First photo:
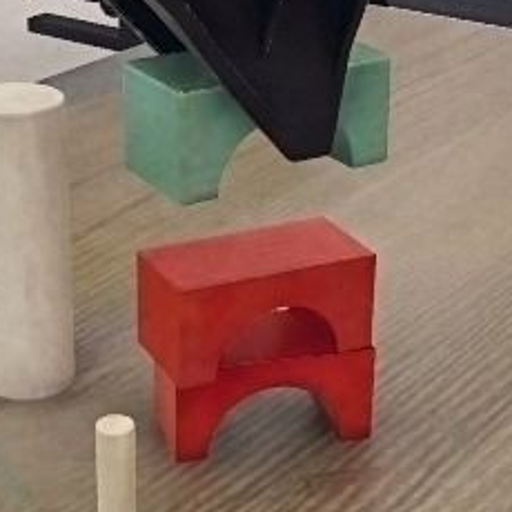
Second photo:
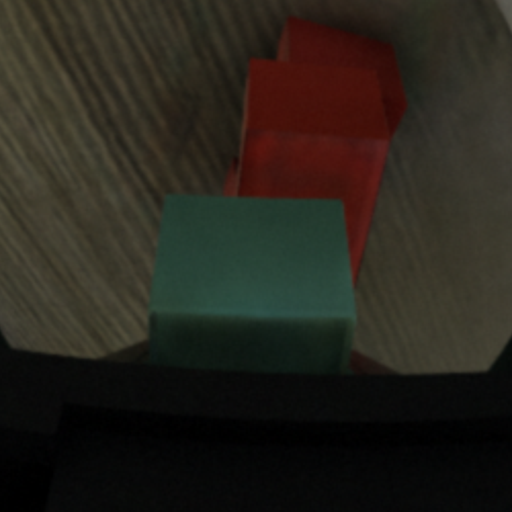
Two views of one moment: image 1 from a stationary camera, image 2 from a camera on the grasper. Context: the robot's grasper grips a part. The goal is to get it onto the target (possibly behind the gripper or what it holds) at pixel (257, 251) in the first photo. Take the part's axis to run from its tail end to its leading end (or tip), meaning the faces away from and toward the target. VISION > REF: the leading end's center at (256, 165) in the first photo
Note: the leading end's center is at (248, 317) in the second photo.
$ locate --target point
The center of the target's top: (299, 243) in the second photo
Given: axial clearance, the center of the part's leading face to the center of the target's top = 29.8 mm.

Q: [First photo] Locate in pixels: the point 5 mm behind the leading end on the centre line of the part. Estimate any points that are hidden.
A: (257, 147)
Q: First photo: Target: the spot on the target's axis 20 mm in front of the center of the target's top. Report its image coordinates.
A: (259, 182)
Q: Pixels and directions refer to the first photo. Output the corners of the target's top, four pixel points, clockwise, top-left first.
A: (134, 249), (325, 214), (380, 253), (180, 293)
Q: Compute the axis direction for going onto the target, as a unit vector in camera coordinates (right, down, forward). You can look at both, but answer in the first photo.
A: [-0.01, 0.90, 0.44]
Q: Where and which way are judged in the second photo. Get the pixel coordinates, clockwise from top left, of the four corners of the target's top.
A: (244, 128), (393, 140), (344, 335), (218, 327)
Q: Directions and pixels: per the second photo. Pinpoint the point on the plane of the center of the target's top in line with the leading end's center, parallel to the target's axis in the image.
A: (251, 216)
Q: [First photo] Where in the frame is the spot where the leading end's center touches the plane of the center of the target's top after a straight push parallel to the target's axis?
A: (253, 271)
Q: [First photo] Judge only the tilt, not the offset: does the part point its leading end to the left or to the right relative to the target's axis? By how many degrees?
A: Right, 1°
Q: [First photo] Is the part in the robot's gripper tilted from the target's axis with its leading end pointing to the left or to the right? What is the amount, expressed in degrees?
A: Right, 1°
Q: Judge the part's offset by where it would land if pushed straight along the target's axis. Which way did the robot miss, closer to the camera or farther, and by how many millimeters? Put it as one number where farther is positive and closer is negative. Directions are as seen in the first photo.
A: -13.1 mm
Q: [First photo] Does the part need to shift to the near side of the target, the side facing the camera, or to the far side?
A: far
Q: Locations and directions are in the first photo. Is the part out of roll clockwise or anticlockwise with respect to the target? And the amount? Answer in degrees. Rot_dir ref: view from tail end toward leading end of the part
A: Anticlockwise, 4°
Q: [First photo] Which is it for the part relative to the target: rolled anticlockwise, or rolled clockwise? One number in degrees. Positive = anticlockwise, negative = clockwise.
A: 4
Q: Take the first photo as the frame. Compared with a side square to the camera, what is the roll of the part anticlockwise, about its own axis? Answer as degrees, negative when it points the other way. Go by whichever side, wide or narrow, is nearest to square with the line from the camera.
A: 32
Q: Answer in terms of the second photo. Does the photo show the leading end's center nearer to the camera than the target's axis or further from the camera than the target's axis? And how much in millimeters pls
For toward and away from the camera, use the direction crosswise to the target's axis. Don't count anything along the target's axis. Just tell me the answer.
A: Nearer, 8.2 mm
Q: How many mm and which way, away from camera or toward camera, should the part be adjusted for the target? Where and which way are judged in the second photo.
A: 8.2 mm away from the camera.
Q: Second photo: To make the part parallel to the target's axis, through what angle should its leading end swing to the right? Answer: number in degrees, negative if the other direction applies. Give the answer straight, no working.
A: 1
